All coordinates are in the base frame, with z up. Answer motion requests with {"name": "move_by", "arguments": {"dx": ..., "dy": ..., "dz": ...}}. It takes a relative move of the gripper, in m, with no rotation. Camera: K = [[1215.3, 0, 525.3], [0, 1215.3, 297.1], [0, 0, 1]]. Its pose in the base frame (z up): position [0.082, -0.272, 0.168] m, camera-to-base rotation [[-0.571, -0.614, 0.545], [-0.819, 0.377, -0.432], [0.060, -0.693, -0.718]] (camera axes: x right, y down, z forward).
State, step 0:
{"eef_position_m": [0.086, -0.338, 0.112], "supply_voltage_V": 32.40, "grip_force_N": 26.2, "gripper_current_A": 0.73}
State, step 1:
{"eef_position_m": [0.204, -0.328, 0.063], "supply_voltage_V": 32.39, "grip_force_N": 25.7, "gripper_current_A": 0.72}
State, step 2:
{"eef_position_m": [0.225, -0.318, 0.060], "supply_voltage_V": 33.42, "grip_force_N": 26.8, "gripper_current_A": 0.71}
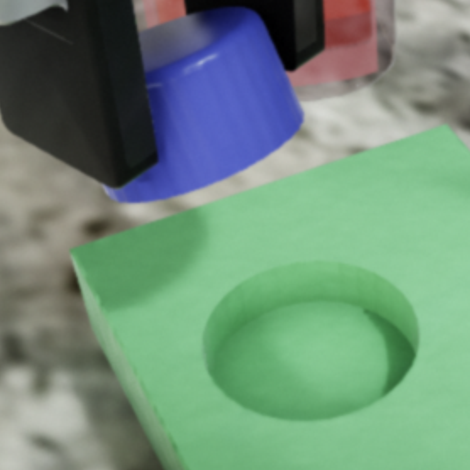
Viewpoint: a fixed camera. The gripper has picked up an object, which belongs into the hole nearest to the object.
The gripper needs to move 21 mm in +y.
{"name": "move_by", "arguments": {"dx": 0.000, "dy": 0.021, "dz": 0.000}}
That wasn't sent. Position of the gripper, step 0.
[0.086, -0.338, 0.112]
